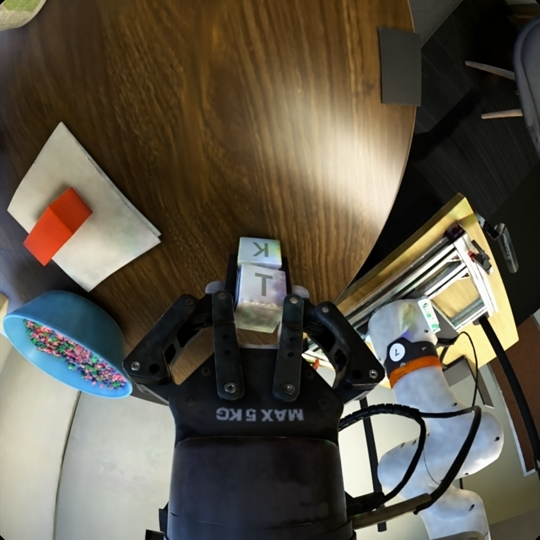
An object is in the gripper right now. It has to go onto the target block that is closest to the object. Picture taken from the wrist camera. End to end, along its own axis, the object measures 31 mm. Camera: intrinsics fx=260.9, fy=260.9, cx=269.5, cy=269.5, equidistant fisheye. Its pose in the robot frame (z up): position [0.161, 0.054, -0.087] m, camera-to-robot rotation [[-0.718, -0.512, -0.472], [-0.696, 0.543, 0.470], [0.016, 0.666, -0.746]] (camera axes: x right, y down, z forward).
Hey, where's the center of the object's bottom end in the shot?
(257, 281)
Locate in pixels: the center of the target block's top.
(257, 278)
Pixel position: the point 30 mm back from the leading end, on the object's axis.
(257, 317)
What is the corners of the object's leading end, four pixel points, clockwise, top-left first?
(241, 261), (285, 271), (271, 297), (232, 290)
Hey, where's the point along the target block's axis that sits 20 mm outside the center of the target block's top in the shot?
(257, 300)
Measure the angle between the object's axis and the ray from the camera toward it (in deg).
48 degrees
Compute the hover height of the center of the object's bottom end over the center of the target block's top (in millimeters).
3 mm
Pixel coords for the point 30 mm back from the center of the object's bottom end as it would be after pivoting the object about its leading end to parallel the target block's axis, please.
(257, 315)
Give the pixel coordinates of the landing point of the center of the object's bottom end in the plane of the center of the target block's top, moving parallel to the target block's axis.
(257, 278)
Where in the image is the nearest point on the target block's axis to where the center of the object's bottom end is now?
(257, 281)
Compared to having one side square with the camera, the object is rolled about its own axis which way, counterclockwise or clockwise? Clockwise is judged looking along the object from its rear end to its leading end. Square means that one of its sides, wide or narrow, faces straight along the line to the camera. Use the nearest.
Clockwise
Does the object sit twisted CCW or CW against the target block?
It sits twisted 11° CW.
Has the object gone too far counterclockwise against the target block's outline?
No
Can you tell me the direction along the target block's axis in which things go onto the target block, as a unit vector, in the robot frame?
[0.00, 0.00, -1.00]
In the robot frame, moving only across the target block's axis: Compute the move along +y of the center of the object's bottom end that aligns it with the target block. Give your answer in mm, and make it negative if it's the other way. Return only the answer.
0
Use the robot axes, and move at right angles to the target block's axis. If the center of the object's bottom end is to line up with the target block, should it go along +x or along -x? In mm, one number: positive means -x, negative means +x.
0
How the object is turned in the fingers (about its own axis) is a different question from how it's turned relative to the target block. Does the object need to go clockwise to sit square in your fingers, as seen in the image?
No
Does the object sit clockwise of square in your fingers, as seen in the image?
Yes
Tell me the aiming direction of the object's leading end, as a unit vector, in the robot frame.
[0.05, -0.05, -1.00]
